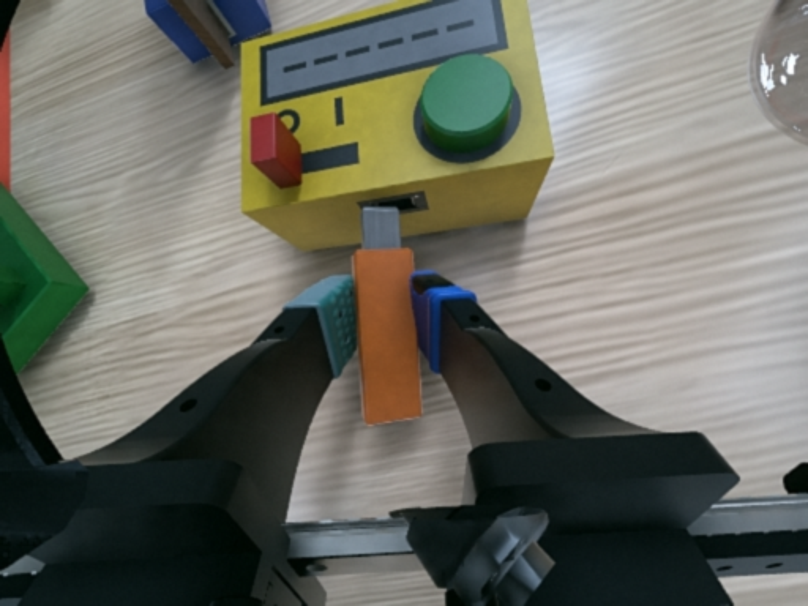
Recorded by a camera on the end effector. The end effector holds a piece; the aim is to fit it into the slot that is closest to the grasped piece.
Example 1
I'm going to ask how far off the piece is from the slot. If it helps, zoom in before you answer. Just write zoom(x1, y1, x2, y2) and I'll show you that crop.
zoom(250, 100, 500, 350)
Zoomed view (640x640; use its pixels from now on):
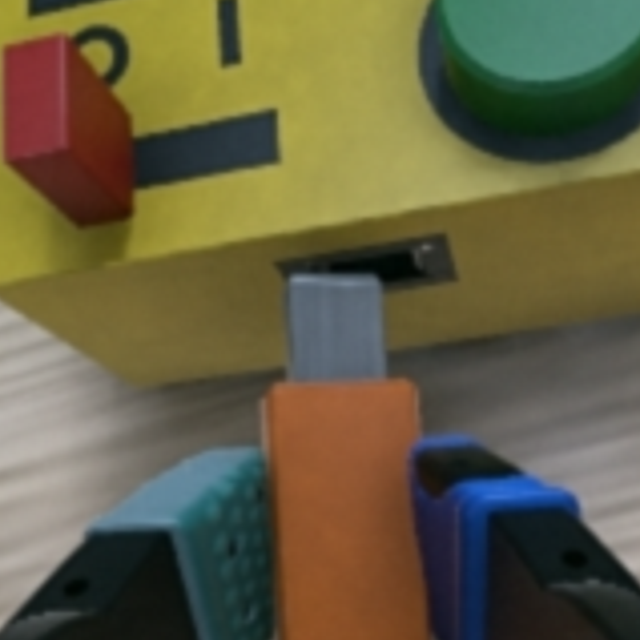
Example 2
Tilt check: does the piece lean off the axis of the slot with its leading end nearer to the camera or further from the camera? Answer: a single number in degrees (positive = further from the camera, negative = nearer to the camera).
-13
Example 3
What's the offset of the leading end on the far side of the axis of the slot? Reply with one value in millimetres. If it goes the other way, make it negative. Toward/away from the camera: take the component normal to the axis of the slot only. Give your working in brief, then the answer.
Leading end at [330, 278], slot at [369, 271]
Gap along the axis ≈ 4.6 mm
Pushed straight in, it lands at [328, 246]
Its miss has a component of 28.8 px nearer to the camera
Scale that way ≈ 3.49 px/mm
Offset = 28.8 / 3.49 = 8.3 mm
Answer: -8.3
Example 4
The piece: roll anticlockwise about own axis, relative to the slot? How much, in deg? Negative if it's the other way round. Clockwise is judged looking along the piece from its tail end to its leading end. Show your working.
Across its leading end, its midline runs from [283, 278] to [376, 277]
Matched to the slot, that would run from [285, 282] to [377, 273]
So it's rolled about 23° clockwise
Answer: -23
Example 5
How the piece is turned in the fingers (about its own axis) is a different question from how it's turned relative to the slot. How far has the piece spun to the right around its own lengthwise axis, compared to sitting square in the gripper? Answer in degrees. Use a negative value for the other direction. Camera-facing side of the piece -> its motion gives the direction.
14
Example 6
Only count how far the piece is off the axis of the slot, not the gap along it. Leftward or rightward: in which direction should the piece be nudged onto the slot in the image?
Rightward
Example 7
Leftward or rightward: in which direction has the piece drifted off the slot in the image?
Leftward
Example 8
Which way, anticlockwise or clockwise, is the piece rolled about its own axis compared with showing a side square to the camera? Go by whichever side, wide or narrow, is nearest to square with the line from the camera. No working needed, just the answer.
Clockwise
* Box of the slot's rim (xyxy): [312, 250, 423, 291]
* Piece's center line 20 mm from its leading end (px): [340, 430]
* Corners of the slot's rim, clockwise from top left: [312, 268], [415, 250], [423, 275], [326, 291]
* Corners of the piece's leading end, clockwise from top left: [285, 273], [381, 272], [372, 282], [281, 283]
